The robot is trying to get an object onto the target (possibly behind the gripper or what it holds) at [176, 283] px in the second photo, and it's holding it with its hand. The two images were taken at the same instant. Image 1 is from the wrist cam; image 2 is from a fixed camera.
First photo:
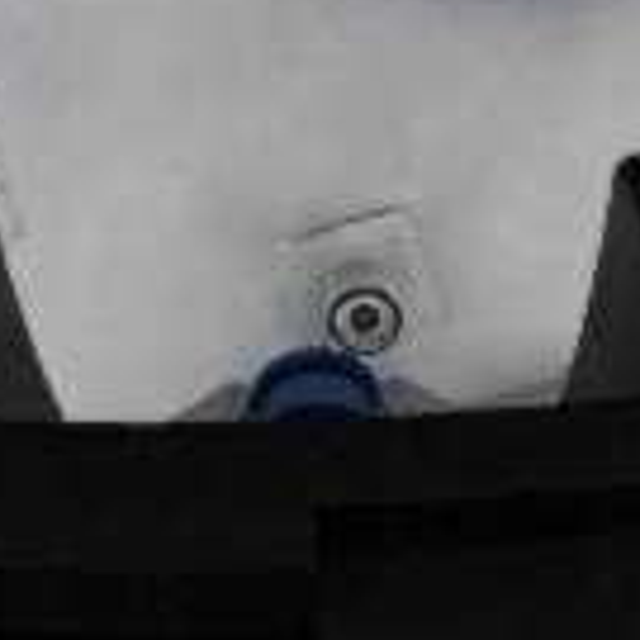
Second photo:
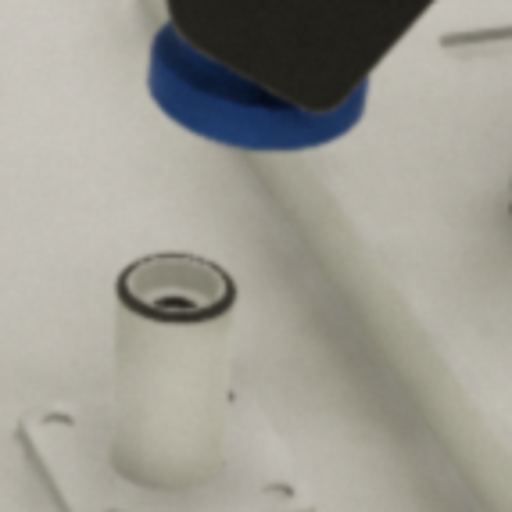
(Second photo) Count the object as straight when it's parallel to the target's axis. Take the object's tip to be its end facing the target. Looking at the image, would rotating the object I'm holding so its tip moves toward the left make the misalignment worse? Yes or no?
Yes
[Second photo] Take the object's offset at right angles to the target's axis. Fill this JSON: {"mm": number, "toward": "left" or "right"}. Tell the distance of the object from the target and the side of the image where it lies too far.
{"mm": 4.6, "toward": "right"}
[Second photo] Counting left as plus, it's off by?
-4.6 mm
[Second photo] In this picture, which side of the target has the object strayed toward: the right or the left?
It has strayed toward the right.
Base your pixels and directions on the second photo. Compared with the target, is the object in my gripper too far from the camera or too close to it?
It's too close to the camera.
